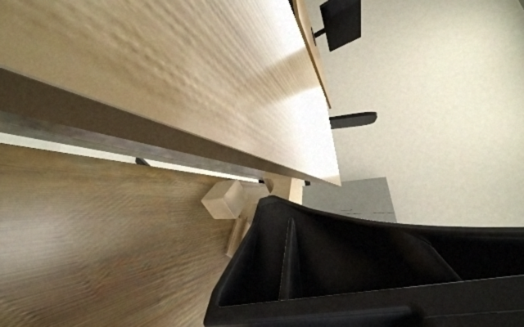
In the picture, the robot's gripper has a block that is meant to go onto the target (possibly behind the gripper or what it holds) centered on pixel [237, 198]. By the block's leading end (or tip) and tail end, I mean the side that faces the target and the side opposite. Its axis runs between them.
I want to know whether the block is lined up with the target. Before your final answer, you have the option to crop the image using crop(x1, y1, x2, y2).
crop(190, 140, 320, 270)
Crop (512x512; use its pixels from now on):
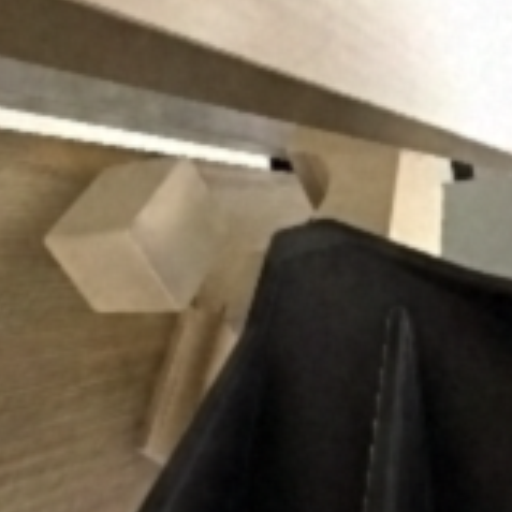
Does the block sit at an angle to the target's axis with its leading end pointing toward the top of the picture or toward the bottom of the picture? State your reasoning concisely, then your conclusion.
Leading end at (292, 249)
20 mm back along its center line: (377, 237)
If it were straight, that would be at (375, 243)
The difference has a component of 5.7 px toward the top of the picture
At about 4.91 px/mm, that's 5.7 / 4.91 = 1.2 mm
Its tail end leans asin(1.2 / 20) = 3° that way, so its leading end points toward the bottom of the picture
Answer: down
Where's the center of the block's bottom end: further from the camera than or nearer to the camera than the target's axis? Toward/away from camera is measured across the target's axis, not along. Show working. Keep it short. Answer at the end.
Leading end at (292, 249), target at (185, 230)
Gap along the axis ≈ 32.7 mm
Pushed straight on, it lands at (178, 256)
Its miss has a component of 7.9 px nearer to the camera
Scale that way ≈ 2.58 px/mm
Offset = 7.9 / 2.58 = 3.1 mm
Answer: nearer
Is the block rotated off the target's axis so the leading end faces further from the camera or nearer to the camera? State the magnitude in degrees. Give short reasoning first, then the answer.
If it were straight, the block would be seen about 60° from end-on
It's seen about 65° from end-on
Its tail end leans 65 - 60 = 5° further from the camera, so its leading end points nearer to the camera
Answer: nearer, 5 degrees
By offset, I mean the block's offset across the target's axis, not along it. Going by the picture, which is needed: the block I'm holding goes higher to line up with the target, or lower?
higher
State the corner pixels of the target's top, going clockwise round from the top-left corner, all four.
(186, 149), (233, 229), (184, 318), (125, 232)
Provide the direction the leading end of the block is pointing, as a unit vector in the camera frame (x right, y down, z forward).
[-0.89, 0.22, 0.39]
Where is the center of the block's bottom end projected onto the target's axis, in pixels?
(296, 220)
